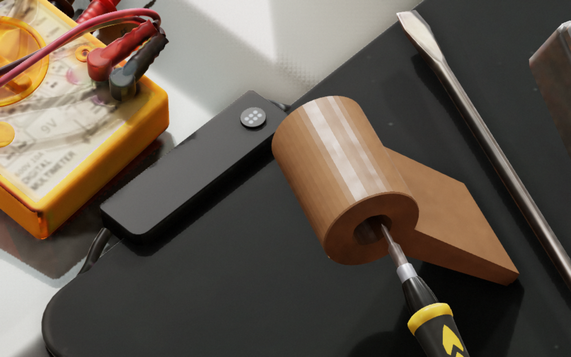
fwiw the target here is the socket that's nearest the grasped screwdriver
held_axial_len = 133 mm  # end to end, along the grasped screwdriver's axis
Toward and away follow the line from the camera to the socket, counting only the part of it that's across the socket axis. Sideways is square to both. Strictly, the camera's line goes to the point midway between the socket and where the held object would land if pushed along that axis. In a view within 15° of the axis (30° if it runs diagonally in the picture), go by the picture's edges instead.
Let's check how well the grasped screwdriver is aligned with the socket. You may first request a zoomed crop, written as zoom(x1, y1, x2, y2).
zoom(300, 170, 420, 290)
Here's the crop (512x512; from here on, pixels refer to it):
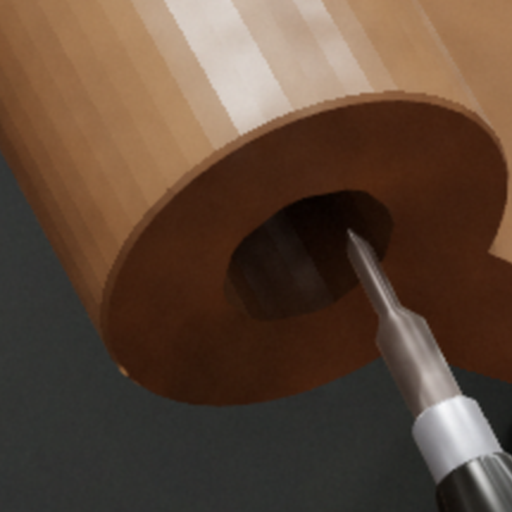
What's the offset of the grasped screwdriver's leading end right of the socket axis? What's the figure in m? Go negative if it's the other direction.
0.003
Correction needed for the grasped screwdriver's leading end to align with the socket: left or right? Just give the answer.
Left
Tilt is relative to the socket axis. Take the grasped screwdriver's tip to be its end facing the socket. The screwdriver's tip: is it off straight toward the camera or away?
Toward, by 11.4°.
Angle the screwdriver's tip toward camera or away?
away
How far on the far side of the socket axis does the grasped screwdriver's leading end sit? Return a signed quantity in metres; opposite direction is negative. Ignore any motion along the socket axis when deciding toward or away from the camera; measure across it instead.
-0.002
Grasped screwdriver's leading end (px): (348, 229)
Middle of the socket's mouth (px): (308, 255)
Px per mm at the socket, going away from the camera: 7.8
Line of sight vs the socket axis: 54.8°
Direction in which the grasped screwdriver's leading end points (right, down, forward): [-0.39, -0.81, 0.44]
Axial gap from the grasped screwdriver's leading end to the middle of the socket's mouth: 0.001 m
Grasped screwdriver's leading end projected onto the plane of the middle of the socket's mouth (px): (343, 220)
